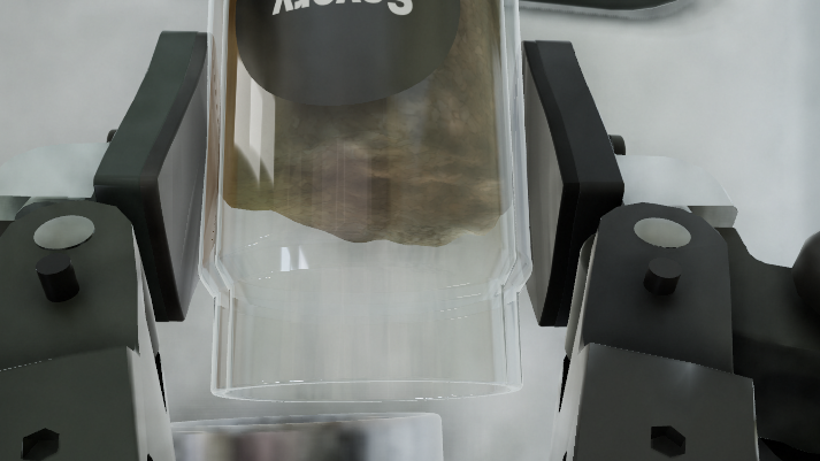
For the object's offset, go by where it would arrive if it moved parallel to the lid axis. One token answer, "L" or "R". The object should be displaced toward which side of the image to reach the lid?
L
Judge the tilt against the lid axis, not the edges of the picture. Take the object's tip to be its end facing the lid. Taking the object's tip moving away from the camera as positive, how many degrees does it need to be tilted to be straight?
4°
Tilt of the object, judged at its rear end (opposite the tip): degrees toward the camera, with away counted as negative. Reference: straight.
-4°
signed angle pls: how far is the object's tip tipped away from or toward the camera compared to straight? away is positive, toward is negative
-4°
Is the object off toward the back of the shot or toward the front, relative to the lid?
Toward the front
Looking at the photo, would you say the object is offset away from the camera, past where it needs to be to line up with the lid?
No
